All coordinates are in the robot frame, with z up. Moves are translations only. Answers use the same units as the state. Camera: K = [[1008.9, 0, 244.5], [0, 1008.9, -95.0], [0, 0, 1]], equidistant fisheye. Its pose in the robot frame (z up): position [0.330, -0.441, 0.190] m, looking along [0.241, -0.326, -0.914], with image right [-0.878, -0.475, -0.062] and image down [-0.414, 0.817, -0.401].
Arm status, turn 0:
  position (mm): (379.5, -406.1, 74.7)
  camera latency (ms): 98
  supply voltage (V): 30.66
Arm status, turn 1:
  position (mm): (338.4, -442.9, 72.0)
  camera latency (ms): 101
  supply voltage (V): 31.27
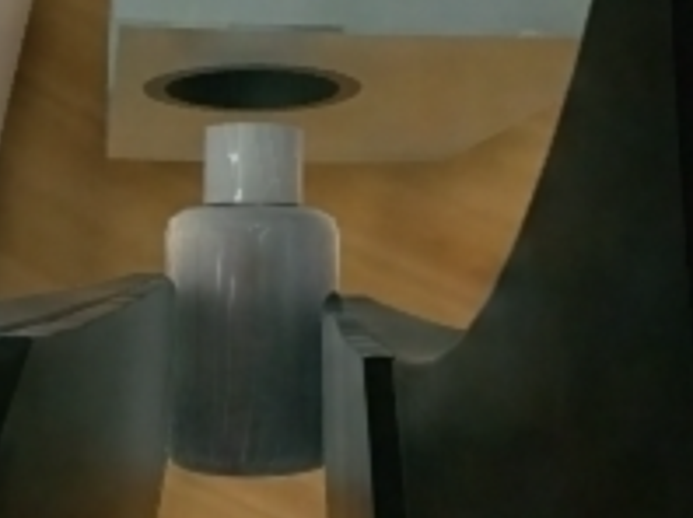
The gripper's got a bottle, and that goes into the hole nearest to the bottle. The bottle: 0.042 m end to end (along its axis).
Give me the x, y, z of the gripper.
(338.4, -442.9, 72.0)
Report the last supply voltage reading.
31.27 V
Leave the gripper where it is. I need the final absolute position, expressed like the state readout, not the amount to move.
(338.4, -442.9, 72.0)
